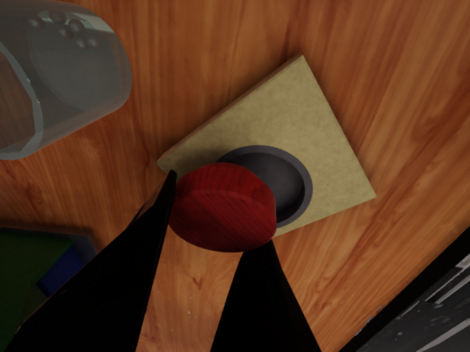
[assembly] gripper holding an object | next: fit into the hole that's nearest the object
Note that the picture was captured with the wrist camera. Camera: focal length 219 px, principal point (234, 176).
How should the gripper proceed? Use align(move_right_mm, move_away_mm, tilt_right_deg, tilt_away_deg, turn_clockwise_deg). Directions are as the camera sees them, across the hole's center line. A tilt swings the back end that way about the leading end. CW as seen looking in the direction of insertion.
align(20.5, 8.4, -2, -12, 0)
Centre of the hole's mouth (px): (257, 193)
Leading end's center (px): (226, 189)
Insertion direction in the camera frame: [0.11, -0.54, 0.83]
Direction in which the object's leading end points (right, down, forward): [0.10, -0.71, 0.70]
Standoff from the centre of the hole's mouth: 1.14 cm
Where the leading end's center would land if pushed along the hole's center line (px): (229, 179)
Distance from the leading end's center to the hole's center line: 2.22 cm
